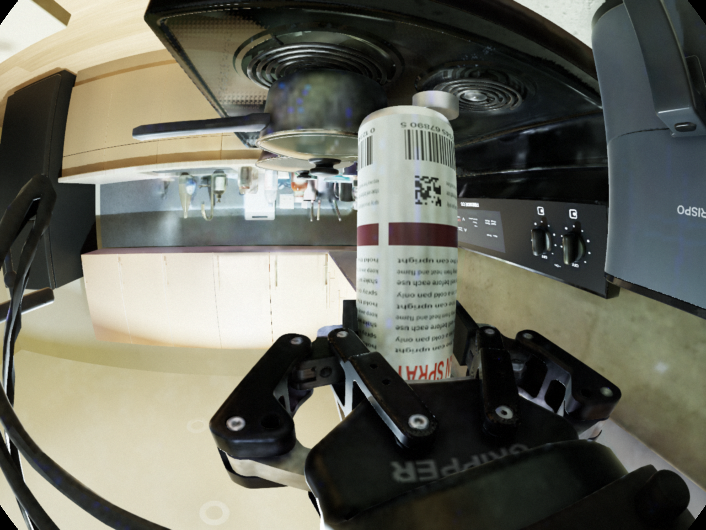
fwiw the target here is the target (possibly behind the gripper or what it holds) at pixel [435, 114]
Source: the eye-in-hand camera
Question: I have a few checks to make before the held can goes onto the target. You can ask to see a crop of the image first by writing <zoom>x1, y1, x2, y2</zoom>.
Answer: <zoom>260, 50, 540, 330</zoom>
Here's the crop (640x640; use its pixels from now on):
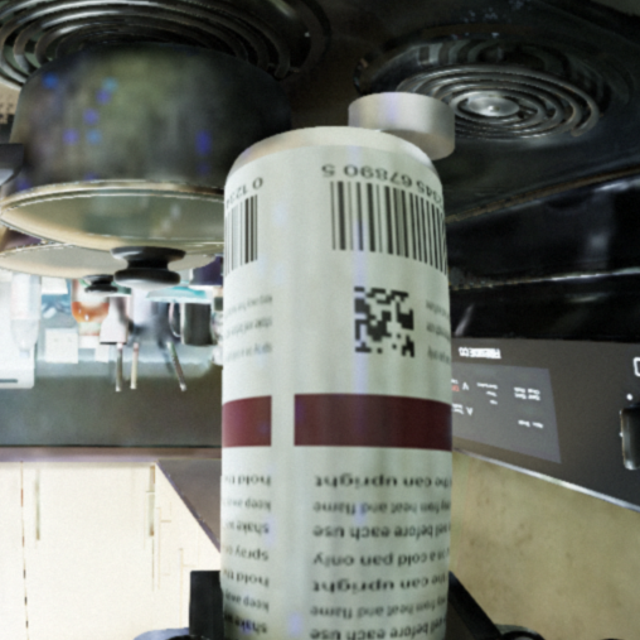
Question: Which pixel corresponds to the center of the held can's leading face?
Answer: (332, 172)
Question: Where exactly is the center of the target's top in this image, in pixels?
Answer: (401, 147)
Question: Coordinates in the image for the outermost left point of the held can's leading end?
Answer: (231, 177)
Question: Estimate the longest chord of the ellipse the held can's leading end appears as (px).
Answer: 203
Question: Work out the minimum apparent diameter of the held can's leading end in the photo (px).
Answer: 87
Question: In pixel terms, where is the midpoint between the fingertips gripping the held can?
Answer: (319, 598)
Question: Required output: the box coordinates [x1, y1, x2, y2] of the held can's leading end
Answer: [231, 123, 434, 210]
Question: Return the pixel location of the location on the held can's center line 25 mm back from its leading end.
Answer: (335, 266)
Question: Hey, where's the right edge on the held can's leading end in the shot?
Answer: (434, 172)
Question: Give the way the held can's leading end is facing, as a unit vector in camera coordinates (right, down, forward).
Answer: [0.01, -1.00, -0.03]
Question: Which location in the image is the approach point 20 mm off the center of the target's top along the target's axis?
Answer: (400, 226)
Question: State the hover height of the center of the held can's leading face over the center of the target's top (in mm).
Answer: 6.4
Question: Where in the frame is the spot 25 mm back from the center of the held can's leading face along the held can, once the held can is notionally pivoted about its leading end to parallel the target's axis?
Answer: (329, 270)
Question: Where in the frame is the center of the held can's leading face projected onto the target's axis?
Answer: (401, 172)
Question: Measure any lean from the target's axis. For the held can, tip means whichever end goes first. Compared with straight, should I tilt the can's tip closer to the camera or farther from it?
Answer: Closer to the camera.
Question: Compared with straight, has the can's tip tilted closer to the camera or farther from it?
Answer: Farther from the camera.
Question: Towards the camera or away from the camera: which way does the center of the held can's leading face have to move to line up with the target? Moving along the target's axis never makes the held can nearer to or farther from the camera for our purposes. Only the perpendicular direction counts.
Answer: towards
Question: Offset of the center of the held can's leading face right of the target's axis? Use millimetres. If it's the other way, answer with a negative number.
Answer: -16.8
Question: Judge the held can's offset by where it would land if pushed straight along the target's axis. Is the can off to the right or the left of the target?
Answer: It's off to the left.
